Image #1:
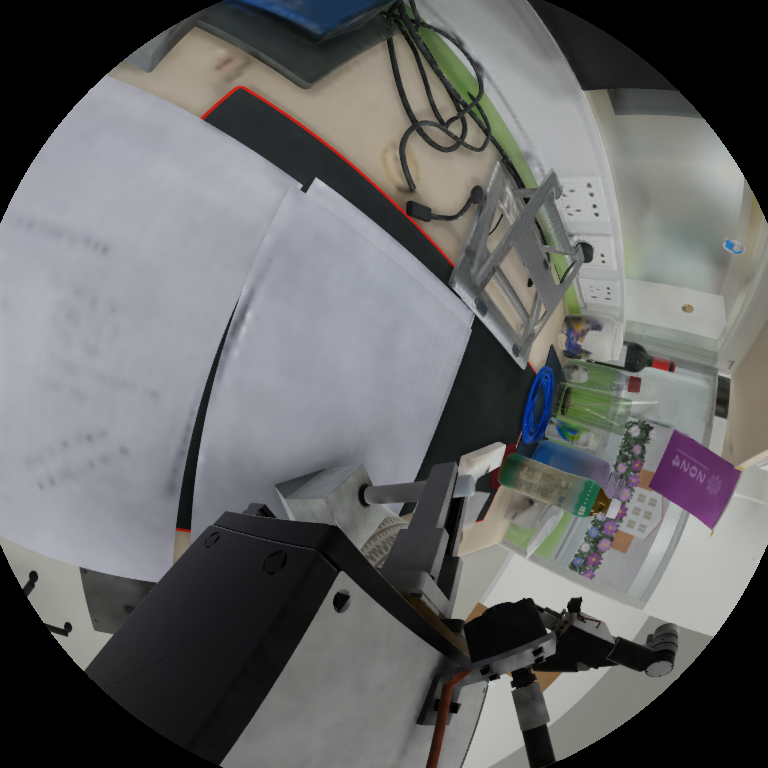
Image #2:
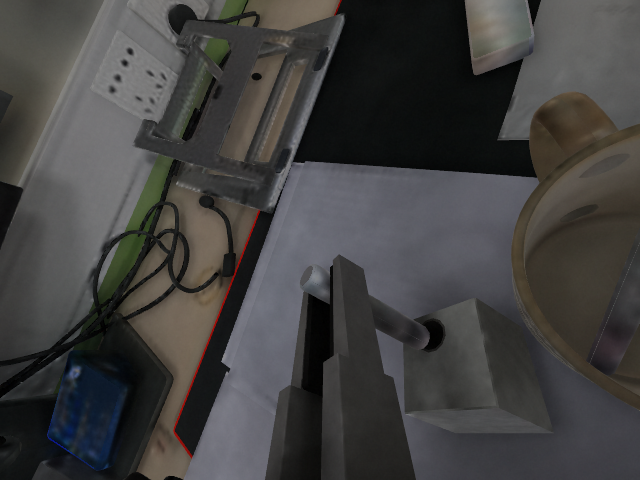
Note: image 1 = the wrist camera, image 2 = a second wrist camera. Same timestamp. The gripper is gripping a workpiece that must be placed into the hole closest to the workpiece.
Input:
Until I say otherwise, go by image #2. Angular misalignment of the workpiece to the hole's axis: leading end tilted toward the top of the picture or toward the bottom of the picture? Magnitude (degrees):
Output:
1 degree down
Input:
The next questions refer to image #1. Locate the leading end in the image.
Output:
[368, 495]
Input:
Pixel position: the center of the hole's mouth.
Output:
[365, 495]
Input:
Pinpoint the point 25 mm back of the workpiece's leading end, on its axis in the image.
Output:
[403, 492]
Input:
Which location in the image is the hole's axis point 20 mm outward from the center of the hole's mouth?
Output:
[391, 493]
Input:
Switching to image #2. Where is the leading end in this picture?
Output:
[420, 338]
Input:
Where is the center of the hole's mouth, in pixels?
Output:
[430, 334]
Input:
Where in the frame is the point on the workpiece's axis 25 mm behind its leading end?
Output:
[383, 317]
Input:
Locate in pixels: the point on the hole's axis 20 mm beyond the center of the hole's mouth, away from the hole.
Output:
[401, 319]
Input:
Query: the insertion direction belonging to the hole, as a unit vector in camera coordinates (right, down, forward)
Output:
[0.82, 0.47, 0.33]
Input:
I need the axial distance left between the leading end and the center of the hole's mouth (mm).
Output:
5.3
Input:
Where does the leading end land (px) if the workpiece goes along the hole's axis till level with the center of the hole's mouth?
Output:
[428, 342]
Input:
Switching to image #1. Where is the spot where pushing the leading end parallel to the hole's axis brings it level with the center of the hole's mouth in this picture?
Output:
[362, 496]
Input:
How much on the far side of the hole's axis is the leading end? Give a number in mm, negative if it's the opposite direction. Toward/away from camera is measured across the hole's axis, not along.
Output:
-3.8
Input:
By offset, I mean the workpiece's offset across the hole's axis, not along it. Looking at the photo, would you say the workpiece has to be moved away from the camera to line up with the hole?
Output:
Yes
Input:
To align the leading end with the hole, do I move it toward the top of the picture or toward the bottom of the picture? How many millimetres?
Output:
0.2 mm up
